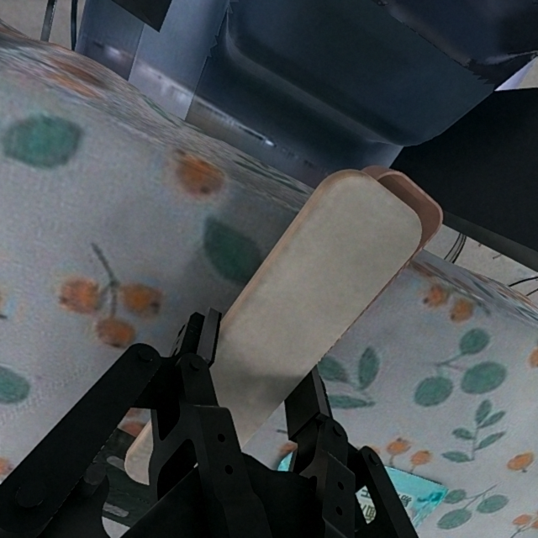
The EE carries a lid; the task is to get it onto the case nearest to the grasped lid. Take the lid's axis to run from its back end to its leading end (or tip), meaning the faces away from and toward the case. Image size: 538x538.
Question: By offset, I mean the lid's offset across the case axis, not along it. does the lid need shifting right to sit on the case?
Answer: yes
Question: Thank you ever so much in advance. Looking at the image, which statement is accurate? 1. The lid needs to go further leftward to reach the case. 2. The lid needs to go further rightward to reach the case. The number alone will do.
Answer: 2
